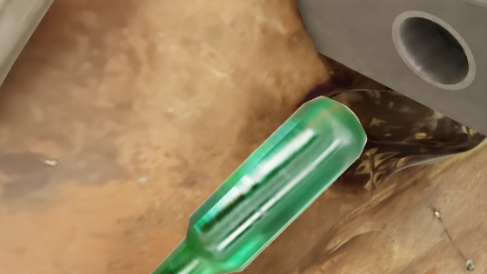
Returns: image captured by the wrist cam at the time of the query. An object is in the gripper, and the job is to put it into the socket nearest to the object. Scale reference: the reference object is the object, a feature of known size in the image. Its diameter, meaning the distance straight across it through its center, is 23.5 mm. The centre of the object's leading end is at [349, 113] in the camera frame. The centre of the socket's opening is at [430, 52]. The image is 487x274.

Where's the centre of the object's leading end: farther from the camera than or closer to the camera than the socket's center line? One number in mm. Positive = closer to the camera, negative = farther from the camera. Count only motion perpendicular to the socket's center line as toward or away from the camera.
-0.1
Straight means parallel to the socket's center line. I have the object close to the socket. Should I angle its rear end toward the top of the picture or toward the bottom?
Top
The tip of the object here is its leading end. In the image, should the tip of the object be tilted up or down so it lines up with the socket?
down
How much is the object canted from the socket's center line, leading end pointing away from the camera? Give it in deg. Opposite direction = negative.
-1
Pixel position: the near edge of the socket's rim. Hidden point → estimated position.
[451, 33]
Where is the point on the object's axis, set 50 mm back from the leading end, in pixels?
[233, 226]
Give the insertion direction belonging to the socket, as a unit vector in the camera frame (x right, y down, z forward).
[0.75, -0.66, 0.05]
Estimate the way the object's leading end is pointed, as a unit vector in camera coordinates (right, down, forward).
[0.72, -0.70, 0.03]
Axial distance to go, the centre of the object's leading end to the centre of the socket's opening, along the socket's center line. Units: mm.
32.2 mm
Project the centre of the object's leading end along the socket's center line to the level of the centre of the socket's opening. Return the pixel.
[423, 46]
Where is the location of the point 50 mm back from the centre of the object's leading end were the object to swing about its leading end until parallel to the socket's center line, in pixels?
[228, 221]
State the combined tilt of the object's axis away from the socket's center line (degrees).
3 deg
